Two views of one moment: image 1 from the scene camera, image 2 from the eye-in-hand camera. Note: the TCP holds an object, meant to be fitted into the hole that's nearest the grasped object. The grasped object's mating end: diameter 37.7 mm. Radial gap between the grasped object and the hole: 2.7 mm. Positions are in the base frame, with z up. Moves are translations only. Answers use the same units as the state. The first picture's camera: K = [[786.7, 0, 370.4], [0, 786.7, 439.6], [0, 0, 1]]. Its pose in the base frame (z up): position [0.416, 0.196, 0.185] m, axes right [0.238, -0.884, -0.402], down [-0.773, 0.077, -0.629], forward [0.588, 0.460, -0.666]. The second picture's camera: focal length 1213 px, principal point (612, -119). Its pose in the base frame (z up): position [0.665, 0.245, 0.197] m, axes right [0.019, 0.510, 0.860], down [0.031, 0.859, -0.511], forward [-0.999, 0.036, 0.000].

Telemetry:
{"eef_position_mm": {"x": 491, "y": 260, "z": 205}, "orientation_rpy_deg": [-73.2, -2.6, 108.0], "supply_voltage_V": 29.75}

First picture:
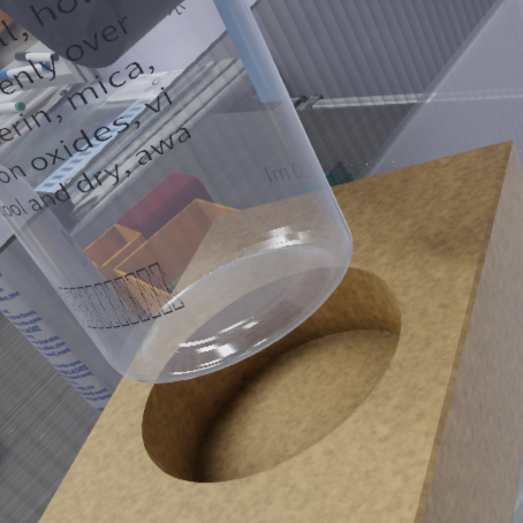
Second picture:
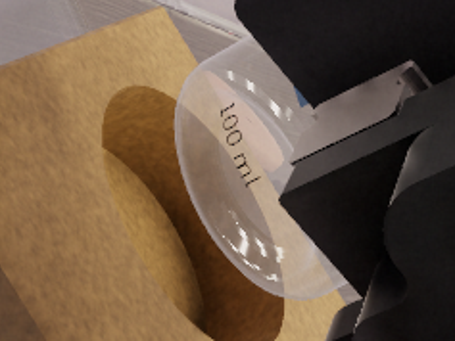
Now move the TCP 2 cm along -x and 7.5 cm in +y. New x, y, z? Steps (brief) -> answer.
Now at {"x": 491, "y": 260, "z": 205}
Move by {"x": -20, "y": 75, "z": 0}
x: 491 - 20 = 471
y: 260 + 75 = 335
z: 205 + 0 = 205
So: {"x": 471, "y": 335, "z": 205}
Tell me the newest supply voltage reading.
29.75 V
